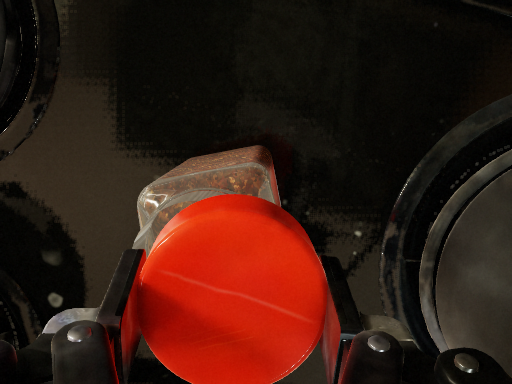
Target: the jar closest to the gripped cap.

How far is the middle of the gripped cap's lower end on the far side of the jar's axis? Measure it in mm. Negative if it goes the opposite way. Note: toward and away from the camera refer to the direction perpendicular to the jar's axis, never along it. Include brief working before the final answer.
Leading end at (233, 276), jar at (198, 269)
Gap along the axis ≈ 14.5 mm
Pushed straight on, it lands at (236, 262)
Its miss has a component of 19.7 px nearer to the camera
Scale that way ≈ 2.66 px/mm
Offset = 19.7 / 2.66 = 7.4 mm
Answer: -7.4
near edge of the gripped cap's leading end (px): (262, 197)
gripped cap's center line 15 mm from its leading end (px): (232, 295)
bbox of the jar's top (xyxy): [129, 200, 268, 334]
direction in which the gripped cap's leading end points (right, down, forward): [-0.03, -0.20, 0.98]
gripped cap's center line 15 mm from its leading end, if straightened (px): (228, 294)
